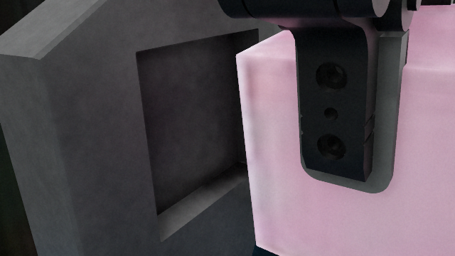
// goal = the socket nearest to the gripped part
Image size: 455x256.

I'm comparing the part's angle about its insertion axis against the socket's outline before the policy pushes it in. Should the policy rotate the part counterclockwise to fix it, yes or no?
No.
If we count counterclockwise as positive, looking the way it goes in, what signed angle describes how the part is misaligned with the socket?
7°
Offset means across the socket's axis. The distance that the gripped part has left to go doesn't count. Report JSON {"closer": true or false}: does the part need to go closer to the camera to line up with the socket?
{"closer": true}
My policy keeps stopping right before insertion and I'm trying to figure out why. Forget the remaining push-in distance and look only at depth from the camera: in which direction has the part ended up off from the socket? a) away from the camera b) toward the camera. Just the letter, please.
a
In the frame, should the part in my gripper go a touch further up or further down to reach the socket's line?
down
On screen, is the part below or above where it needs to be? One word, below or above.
above
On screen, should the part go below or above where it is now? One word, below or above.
below
